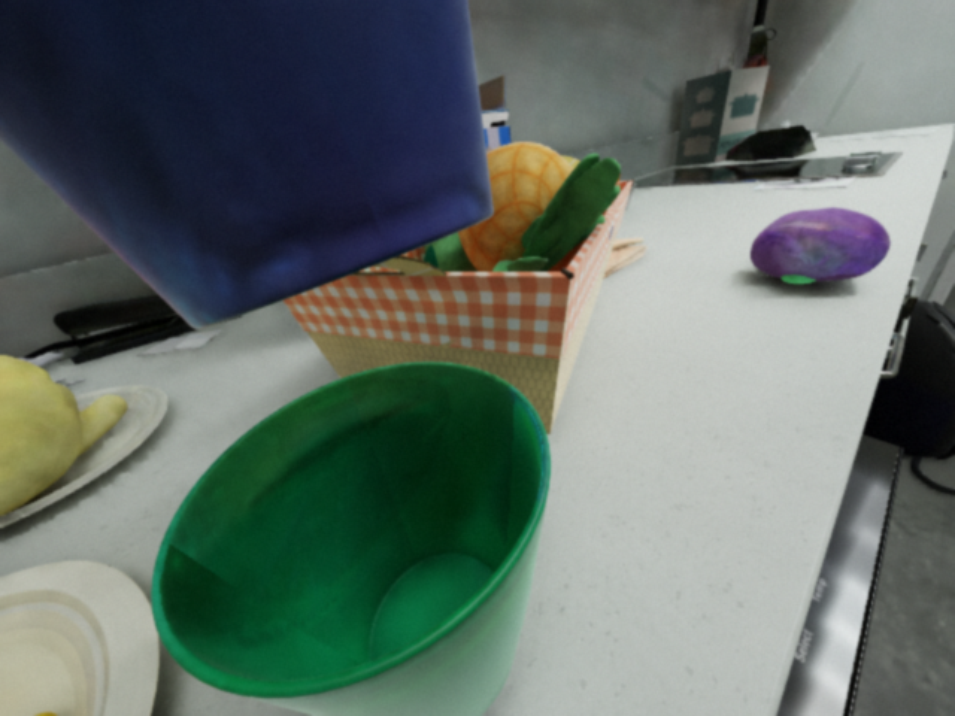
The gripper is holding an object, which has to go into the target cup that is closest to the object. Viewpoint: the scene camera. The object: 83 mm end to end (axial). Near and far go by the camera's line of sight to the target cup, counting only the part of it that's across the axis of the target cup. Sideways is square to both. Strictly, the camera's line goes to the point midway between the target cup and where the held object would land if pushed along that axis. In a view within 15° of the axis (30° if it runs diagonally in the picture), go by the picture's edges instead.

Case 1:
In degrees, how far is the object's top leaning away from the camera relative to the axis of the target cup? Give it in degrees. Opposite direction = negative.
11.6

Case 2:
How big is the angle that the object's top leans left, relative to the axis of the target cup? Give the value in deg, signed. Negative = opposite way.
6.7

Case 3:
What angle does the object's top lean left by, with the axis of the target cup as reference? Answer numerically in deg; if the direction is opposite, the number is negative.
6.7

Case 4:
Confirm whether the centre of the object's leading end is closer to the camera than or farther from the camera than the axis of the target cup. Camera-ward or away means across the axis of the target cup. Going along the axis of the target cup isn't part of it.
farther

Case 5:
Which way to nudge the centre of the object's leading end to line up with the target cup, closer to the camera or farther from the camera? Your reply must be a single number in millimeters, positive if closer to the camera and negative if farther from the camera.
2

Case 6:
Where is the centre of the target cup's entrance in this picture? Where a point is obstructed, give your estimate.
[368, 455]

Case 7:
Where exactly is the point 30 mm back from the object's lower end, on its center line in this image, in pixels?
[263, 68]

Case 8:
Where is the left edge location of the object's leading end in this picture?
[201, 327]

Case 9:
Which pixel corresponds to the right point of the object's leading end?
[482, 219]

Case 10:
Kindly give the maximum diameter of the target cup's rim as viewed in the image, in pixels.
420 px

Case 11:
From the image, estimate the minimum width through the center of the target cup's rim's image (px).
264 px

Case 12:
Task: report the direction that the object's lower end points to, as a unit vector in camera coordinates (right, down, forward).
[0.33, 0.87, 0.36]

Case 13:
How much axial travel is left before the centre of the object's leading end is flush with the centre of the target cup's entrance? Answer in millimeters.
39 mm

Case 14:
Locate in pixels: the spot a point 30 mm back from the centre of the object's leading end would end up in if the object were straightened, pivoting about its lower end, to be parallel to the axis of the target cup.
[286, 46]

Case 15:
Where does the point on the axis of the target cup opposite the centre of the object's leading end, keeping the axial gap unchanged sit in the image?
[296, 285]

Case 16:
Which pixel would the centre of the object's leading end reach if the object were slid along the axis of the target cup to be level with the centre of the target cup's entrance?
[410, 432]

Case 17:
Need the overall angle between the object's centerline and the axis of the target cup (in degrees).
13.4°
